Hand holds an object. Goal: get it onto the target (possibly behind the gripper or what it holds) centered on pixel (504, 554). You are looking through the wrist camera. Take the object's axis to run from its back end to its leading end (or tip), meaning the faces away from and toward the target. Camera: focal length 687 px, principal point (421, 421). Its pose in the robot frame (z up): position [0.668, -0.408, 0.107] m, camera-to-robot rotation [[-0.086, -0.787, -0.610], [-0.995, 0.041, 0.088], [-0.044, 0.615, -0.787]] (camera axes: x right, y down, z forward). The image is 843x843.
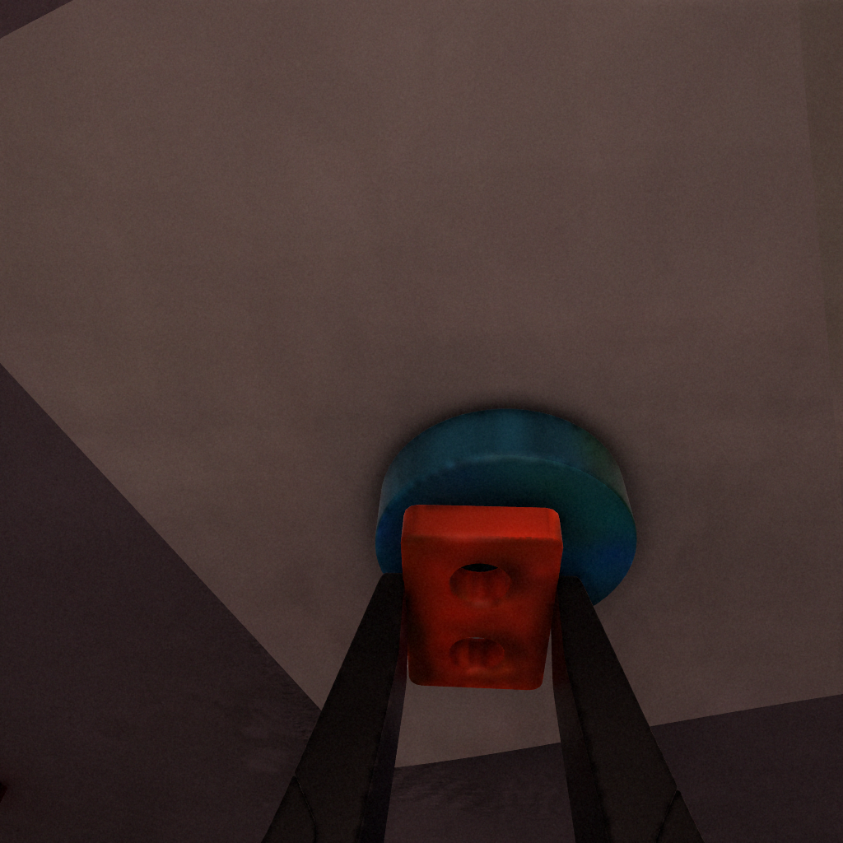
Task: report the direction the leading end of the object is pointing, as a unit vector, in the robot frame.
[0.00, -0.02, -1.00]

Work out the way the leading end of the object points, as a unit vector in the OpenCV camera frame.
[0.06, -0.62, 0.79]

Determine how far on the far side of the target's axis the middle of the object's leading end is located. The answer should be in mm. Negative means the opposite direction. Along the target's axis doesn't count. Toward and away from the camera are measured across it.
-3.1

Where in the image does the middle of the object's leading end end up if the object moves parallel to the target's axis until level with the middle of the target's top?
(476, 544)

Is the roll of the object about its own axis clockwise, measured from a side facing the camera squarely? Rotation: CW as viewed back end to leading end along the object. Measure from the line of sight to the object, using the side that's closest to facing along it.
Yes

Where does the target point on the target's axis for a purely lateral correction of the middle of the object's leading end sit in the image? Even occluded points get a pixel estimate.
(507, 598)

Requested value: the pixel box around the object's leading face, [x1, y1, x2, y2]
[403, 502, 560, 659]

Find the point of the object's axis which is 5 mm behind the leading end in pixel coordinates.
(478, 611)

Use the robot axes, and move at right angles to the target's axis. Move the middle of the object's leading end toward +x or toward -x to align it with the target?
-x

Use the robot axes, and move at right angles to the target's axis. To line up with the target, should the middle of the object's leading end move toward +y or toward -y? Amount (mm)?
5.3 mm -y

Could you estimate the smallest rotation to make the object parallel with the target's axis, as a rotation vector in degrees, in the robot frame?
[1, 0, 0]

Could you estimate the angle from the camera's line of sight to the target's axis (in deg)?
49

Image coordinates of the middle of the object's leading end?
(477, 588)

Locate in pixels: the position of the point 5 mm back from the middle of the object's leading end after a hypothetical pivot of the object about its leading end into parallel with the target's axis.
(478, 611)

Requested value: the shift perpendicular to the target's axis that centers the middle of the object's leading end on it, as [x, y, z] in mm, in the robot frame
[-3.0, -5.3, 0.0]

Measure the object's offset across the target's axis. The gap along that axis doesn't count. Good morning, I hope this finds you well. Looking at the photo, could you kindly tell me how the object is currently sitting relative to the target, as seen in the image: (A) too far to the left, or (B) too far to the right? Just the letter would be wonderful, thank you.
A

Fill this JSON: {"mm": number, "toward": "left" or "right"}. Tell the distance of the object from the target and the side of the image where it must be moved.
{"mm": 5.3, "toward": "right"}

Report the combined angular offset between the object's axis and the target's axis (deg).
1
